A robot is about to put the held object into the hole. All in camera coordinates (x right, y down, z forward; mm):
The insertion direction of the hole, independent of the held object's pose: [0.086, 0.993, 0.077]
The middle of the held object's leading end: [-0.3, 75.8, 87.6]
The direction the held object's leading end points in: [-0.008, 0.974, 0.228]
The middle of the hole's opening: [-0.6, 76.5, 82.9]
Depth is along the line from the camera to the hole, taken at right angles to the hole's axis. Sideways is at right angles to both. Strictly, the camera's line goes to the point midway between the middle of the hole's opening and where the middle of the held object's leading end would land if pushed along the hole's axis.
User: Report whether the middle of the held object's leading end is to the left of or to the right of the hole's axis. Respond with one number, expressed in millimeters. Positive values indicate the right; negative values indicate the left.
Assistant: 0.8

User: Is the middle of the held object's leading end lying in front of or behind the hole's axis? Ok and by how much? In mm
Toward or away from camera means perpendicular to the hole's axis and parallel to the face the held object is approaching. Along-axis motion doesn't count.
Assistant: 4.6 mm behind

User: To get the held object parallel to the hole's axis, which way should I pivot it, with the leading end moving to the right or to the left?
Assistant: Right

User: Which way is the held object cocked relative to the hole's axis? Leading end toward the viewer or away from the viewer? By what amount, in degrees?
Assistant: 9° away
